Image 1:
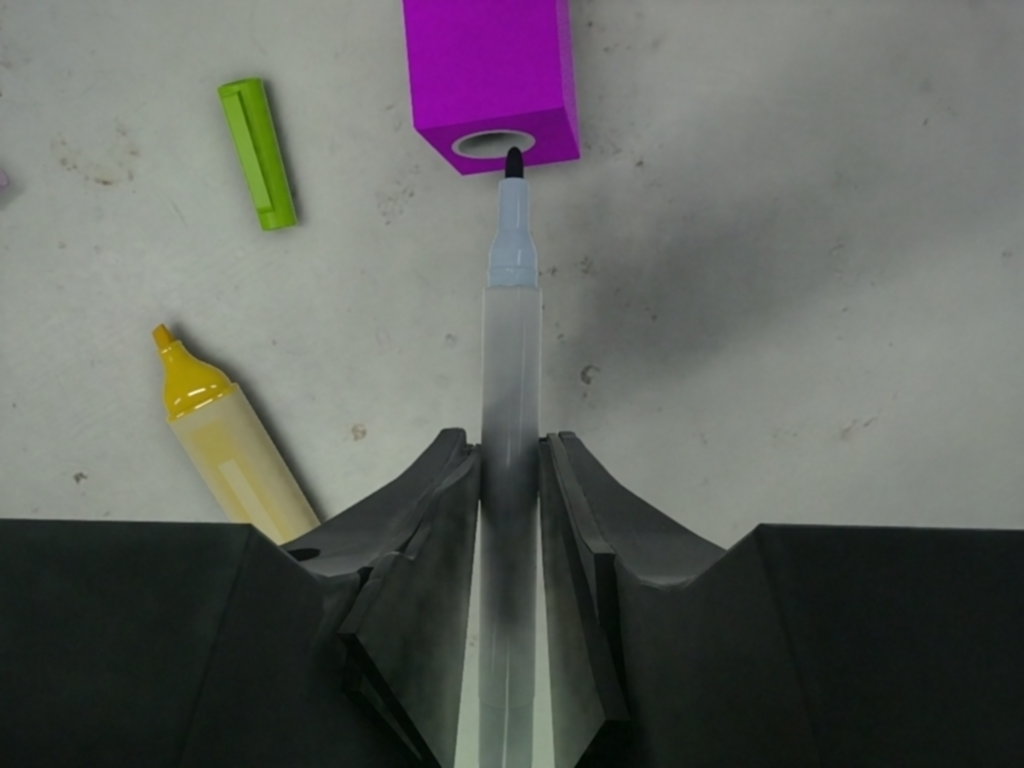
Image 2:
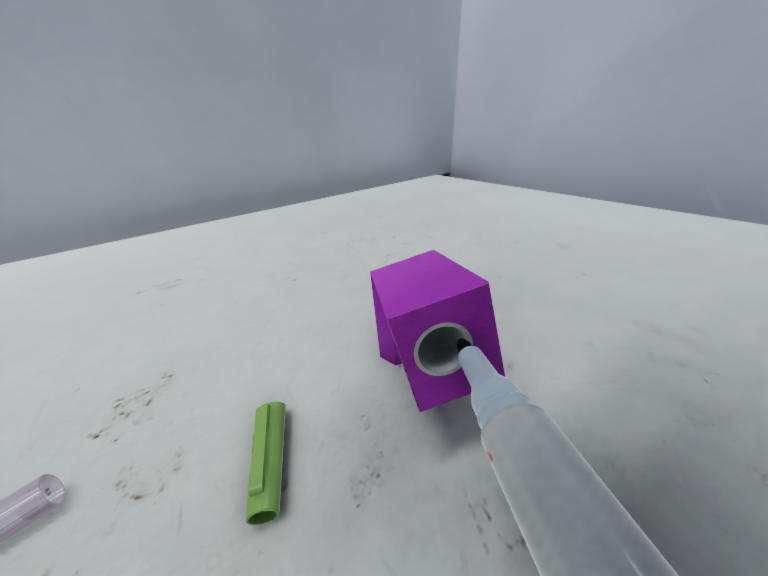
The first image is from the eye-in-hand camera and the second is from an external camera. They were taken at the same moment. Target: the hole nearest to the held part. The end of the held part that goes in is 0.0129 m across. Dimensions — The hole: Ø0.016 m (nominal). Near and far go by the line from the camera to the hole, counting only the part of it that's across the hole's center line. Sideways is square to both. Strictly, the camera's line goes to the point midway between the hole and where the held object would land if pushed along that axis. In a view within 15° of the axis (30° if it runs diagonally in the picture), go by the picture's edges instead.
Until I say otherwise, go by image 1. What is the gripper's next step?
Tilt the held part's tail end 6 deg right, pivoting on its leading end. Move the held part 5 mm left and 3 mm away from the camera. Then guide it straight in.
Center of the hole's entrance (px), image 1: [493, 145]
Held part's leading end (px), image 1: [514, 146]
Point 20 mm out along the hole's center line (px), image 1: [501, 234]
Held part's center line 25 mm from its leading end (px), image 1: [512, 261]
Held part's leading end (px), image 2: [460, 340]
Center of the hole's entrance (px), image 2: [443, 350]
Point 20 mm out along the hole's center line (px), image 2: [474, 397]
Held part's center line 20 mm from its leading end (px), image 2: [489, 388]
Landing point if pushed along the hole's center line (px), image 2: [457, 337]
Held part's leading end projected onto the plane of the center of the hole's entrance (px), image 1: [513, 138]

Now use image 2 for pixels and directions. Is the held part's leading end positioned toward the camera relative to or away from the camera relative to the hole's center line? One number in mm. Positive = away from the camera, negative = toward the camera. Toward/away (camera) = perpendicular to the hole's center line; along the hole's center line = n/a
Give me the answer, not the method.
-1

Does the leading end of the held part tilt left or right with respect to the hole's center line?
Right

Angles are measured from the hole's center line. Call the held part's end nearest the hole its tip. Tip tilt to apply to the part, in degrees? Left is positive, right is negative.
+5°
